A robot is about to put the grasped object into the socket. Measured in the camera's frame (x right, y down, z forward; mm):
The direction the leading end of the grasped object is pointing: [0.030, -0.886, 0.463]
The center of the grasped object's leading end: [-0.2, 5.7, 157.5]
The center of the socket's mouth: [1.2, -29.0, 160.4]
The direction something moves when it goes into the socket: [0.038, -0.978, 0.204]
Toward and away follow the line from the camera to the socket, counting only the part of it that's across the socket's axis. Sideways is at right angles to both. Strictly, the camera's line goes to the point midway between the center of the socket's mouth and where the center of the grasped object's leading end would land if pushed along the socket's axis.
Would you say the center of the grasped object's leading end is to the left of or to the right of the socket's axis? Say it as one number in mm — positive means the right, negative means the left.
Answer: 0

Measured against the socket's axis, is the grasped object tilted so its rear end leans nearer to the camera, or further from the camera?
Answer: Nearer

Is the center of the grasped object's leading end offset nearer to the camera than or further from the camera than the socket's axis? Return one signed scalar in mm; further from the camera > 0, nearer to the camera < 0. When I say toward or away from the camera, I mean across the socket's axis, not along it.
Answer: +4

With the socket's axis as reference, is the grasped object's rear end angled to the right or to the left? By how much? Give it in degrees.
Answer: 0.2° right
